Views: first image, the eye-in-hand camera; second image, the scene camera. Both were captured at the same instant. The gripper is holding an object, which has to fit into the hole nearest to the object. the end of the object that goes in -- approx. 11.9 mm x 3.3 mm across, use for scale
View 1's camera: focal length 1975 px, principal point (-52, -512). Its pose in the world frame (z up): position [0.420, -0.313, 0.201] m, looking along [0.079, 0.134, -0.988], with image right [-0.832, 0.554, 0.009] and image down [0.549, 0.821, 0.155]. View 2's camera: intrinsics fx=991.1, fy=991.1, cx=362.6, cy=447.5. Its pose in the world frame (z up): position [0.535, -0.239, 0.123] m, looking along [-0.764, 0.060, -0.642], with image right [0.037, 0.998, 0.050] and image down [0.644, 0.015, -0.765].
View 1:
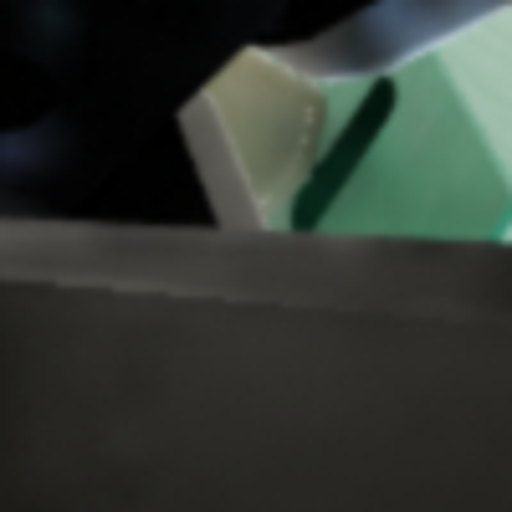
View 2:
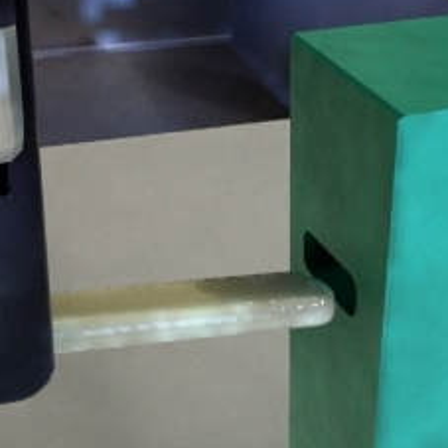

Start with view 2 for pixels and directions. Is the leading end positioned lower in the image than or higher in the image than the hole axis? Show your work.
Leading end at (327, 294), hole at (328, 273)
Gap along the axis ≈ 1.3 mm
Pushed straight in, it lands at (337, 291)
Its miss has a component of 20.4 px down in the image
Scale that way ≈ 8.83 px/mm
Offset = 20.4 / 8.83 = 2.3 mm
So: Lower

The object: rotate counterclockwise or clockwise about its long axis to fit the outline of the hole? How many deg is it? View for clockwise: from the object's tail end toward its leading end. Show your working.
Across its leading end, its midline runs from (327, 308) to (328, 280)
Matched to the hole, that would run from (325, 307) to (329, 281)
So it's rolled about 12° counterclockwise
So: Clockwise, 12°

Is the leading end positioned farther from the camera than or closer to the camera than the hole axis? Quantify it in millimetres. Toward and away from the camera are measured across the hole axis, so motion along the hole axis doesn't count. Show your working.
View 2: leading end at (327, 294), hole at (328, 273)
View 1: leading end at (307, 168), hole at (342, 157)
Let g be the gap along the axis, d the offset away from view 2's camera, and s the offset downward in view 2
s ≈ 2.3 mm
In view 2 it looks 0.6 mm out along the axis: 0.92 g + 0.39 d = 0.6
In view 1 it looks 2.0 mm across the axis (down is positive): -0.97 d + 0.26 s = 2.0
Solving: g = 1.3 mm, d = -1.4 mm
So: Closer, 1.4 mm

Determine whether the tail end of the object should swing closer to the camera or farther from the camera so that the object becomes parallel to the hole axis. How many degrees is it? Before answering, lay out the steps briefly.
If it were straight, the object would be seen about 67° from end-on
It's seen about 66° from end-on
Its tail end leans 67 - 66 = 1° closer to the camera, so its leading end points farther from the camera
So: Farther, 1°
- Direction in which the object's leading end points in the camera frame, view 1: [0.83, 0.52, 0.20]
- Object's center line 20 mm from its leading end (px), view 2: (155, 311)
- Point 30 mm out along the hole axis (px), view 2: (68, 329)
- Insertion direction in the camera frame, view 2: [0.89, -0.26, 0.38]
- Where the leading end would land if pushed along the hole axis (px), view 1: (322, 176)
